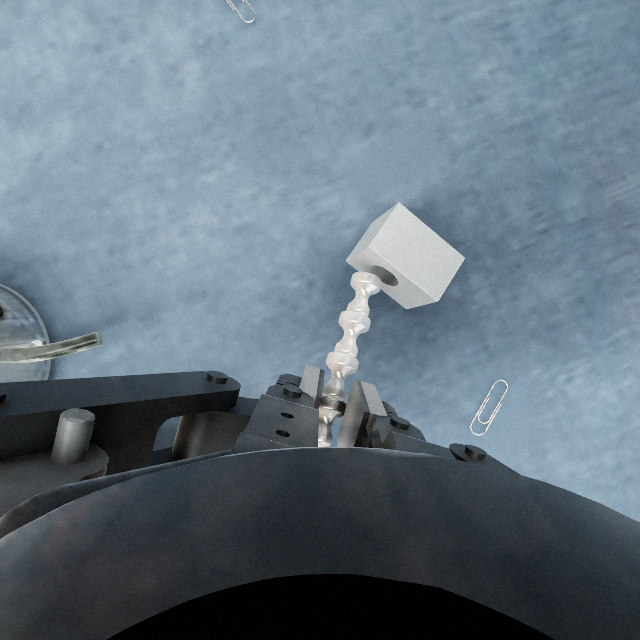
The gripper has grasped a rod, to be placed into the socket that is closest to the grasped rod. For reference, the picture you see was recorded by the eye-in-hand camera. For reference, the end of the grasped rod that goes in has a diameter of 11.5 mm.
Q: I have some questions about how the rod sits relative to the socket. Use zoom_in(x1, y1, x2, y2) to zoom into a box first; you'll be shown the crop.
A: zoom_in(300, 230, 450, 380)
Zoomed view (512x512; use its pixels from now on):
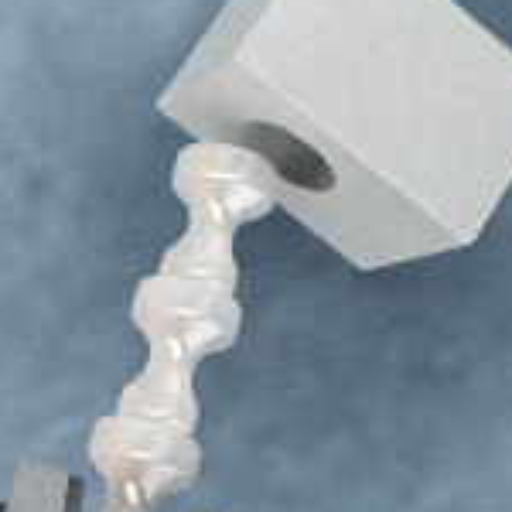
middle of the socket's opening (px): (287, 156)
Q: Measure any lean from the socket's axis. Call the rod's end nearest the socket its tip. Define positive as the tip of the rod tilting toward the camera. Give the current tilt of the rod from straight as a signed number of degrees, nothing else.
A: -2.7
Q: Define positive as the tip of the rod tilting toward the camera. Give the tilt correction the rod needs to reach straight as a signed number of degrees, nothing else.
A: 2.7
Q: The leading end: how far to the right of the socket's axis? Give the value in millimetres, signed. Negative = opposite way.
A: -4.8
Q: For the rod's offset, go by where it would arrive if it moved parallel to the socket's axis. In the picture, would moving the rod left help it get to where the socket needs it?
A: No
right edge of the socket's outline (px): (333, 187)
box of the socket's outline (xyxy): [239, 120, 335, 191]
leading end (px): (230, 163)
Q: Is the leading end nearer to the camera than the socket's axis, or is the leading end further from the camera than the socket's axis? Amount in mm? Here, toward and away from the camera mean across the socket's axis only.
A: 2.3 mm further
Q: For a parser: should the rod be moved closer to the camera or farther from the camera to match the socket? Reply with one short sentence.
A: It should be moved closer to the camera.
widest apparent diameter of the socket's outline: 111 px
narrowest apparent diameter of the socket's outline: 43 px
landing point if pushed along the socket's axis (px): (246, 139)
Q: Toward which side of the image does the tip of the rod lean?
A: Left
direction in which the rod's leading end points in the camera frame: [0.29, -0.91, 0.29]
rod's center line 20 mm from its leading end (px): (182, 328)
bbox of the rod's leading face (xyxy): [180, 138, 281, 187]
